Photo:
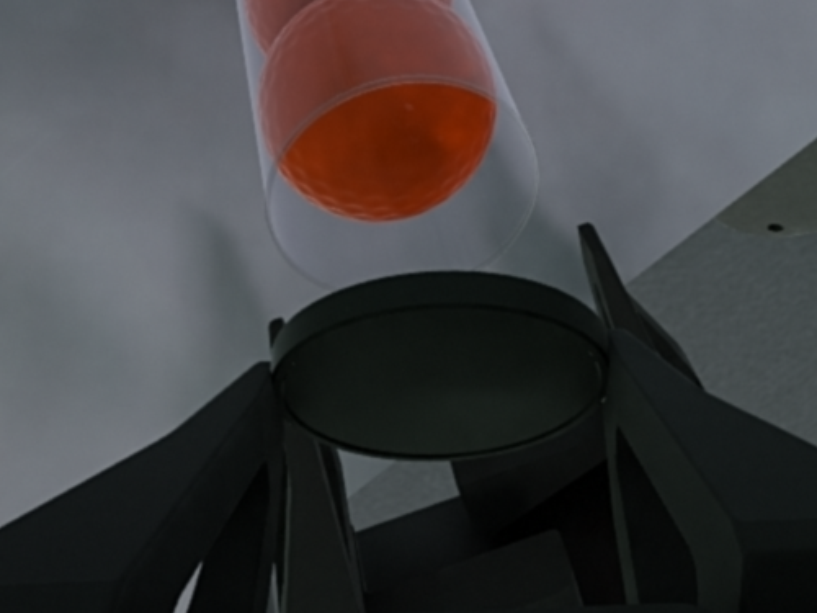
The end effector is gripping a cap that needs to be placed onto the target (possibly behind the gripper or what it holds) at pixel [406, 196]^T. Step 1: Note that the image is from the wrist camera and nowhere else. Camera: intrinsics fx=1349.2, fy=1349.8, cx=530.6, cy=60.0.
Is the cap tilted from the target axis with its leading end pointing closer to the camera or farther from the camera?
Closer
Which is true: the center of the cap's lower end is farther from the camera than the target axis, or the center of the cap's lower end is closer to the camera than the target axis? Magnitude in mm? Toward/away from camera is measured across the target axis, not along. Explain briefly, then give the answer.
Leading end at [442, 358], target at [406, 196]
Gap along the axis ≈ 40.3 mm
Pushed straight on, it lands at [394, 186]
Its miss has a component of 12.5 px closer to the camera
Scale that way ≈ 4.75 px/mm
Offset = 12.5 / 4.75 = 2.6 mm
Answer: Closer, 2.6 mm
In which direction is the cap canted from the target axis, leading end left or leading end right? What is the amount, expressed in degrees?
Right, 13°
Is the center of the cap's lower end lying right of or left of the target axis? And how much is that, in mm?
Left, 1.5 mm
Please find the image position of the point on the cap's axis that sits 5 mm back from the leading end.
[442, 391]
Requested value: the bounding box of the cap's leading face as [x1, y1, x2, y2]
[271, 271, 609, 430]
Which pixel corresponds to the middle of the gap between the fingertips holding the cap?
[443, 383]
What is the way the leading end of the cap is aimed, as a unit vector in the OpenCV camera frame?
[-0.06, -0.77, 0.64]
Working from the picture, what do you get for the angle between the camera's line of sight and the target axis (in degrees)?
39°
